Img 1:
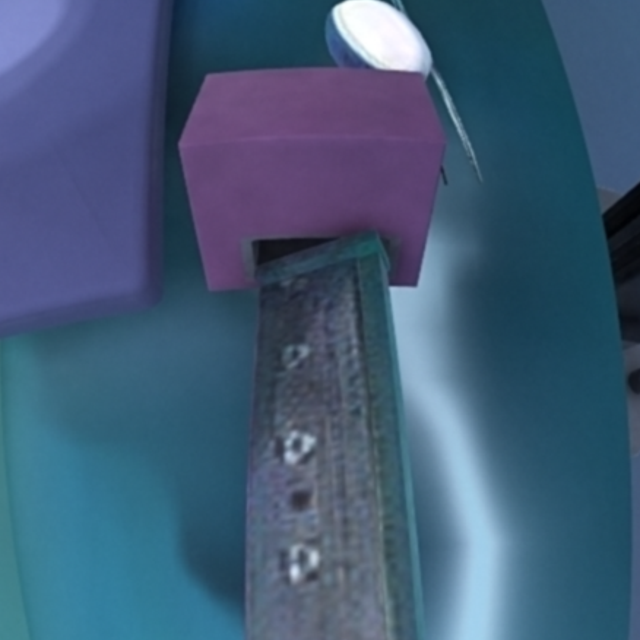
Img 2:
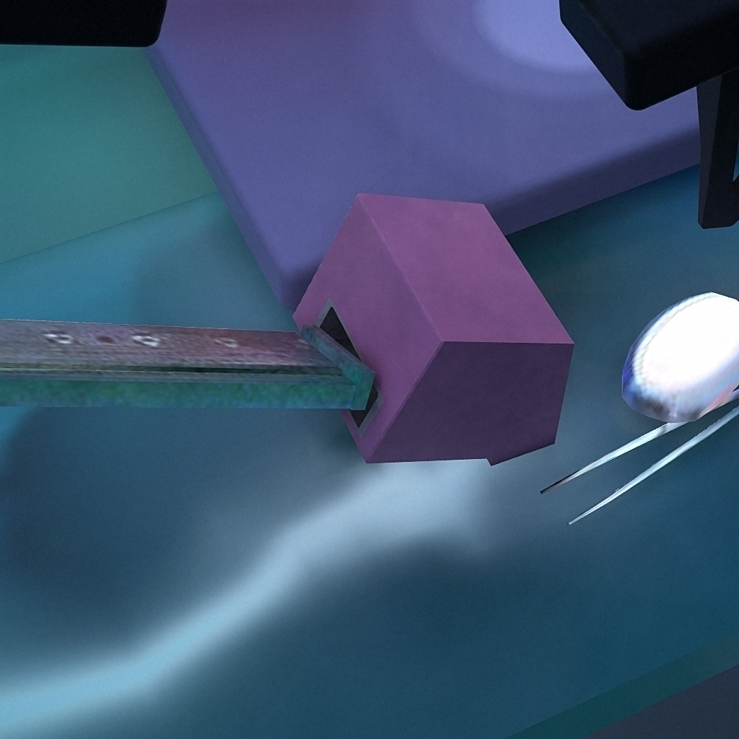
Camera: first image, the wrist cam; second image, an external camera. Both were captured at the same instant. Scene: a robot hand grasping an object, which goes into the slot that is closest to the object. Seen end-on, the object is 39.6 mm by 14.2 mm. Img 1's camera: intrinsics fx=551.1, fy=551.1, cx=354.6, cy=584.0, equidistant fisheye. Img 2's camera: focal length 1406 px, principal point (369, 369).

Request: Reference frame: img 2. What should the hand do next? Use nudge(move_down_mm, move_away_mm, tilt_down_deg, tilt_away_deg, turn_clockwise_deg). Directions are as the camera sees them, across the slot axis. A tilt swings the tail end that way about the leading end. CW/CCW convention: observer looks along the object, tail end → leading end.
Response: nudge(0.1, 0.2, 1, 1, 22)
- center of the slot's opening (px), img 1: (320, 257)
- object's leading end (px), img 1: (321, 261)
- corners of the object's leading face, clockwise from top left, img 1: (253, 265), (375, 226), (388, 259), (273, 293)
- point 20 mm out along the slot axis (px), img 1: (321, 300)
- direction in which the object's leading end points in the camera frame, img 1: [-0.05, -0.95, 0.29]
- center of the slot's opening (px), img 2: (344, 365)
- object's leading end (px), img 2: (340, 365)
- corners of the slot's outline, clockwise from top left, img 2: (331, 305), (379, 395), (358, 428), (313, 338)
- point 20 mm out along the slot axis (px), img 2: (294, 365)
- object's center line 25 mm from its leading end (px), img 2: (277, 364)
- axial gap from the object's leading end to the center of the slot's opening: 2.1 mm
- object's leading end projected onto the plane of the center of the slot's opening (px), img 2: (345, 365)
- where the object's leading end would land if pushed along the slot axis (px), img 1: (321, 257)
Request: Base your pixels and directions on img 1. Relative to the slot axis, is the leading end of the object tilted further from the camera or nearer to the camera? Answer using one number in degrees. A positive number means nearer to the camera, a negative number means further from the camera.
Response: -2
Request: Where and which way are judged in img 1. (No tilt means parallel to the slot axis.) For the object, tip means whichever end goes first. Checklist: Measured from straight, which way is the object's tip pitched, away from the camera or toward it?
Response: The tip is pitched 2° away from the camera.
